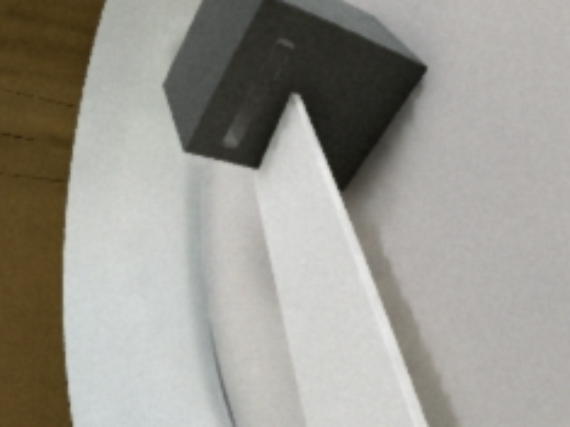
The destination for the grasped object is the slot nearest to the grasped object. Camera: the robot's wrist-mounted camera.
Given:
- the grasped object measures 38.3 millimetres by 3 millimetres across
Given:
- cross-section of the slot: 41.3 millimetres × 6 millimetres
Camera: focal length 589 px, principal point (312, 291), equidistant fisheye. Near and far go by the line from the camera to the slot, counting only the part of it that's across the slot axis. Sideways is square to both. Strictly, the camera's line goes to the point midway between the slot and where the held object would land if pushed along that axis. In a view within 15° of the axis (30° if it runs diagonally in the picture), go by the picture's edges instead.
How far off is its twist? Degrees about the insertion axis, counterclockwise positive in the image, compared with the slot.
+6
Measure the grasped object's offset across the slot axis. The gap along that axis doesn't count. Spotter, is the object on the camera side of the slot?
No
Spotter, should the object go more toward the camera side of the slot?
Yes
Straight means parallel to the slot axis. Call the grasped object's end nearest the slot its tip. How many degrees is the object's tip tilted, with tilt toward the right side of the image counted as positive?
6°
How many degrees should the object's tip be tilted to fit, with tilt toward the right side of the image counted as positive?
-6°
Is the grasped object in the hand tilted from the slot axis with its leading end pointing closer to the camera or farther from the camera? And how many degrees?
9° farther
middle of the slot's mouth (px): (256, 95)
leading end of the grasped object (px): (275, 138)
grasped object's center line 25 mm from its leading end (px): (286, 175)
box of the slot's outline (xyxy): [222, 42, 292, 145]
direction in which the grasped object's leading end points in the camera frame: [-0.19, -0.69, 0.70]
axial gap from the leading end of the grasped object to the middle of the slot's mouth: 1.2 mm
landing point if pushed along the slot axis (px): (274, 136)
